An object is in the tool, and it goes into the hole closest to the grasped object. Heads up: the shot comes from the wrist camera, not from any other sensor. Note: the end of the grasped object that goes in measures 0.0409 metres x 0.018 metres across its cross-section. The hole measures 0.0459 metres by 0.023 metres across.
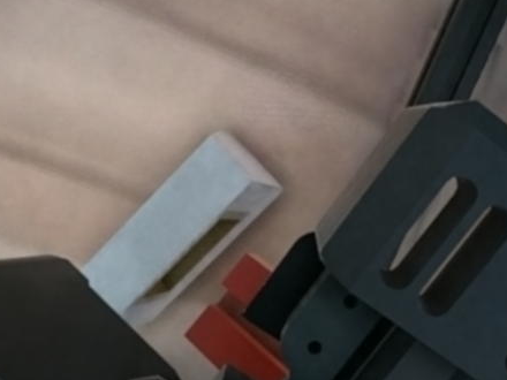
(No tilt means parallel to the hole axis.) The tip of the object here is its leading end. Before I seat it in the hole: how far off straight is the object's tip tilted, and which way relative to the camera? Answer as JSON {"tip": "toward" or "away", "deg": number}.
{"tip": "away", "deg": 4.3}
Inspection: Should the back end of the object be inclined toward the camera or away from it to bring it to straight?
The back end should be inclined 4.3° away from the camera.
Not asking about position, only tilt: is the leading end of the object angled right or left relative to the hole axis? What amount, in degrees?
8.2° left
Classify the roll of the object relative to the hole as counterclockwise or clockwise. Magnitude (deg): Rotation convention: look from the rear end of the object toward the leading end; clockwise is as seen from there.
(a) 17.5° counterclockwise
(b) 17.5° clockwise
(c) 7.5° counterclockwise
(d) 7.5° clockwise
d
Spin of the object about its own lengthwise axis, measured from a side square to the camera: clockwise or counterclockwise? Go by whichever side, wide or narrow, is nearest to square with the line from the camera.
Counterclockwise
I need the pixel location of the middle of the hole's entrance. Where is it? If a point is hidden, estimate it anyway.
(193, 257)
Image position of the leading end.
(221, 292)
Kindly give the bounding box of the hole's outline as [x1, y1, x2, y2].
[140, 218, 241, 299]
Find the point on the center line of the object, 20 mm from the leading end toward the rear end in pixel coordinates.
(258, 324)
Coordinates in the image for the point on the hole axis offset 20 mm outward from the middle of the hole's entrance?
(224, 294)
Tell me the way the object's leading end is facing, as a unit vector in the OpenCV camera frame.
[-0.77, -0.60, 0.23]
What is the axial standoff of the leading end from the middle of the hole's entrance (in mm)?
18.4
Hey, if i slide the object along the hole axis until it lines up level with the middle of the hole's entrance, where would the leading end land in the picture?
(192, 258)
